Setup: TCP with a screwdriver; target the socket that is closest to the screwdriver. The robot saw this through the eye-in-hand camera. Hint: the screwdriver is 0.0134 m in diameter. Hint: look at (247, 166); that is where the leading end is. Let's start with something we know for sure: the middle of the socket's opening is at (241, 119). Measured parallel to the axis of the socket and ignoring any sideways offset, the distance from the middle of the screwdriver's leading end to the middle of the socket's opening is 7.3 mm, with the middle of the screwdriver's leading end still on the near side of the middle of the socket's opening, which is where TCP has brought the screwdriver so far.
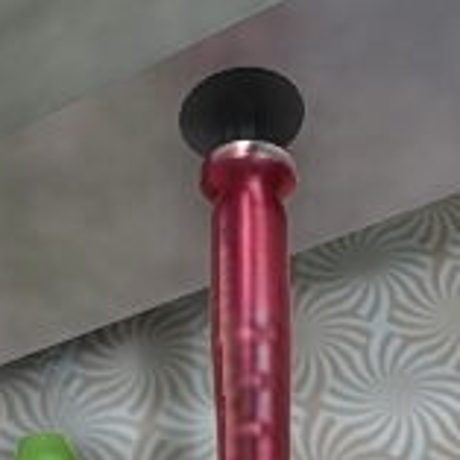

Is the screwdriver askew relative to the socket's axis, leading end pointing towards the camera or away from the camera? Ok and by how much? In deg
Towards, 5.7 deg
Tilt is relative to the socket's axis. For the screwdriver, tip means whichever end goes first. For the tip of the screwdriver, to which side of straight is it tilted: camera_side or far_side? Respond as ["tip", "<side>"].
["tip", "camera_side"]
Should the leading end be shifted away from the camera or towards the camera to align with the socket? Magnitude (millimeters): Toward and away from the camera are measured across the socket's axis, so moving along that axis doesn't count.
Towards, 2.0 mm
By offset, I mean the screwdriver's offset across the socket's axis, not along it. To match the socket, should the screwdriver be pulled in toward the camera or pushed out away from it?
Pulled in
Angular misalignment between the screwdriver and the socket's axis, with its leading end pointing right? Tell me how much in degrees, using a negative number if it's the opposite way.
5.7
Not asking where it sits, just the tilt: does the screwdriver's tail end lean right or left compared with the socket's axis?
Left
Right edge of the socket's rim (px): (305, 108)
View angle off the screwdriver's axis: 51.9 deg
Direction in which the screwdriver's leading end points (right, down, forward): [-0.01, -0.92, 0.40]
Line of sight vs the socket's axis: 43.0 deg
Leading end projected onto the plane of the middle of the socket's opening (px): (242, 129)
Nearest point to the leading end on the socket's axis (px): (247, 156)
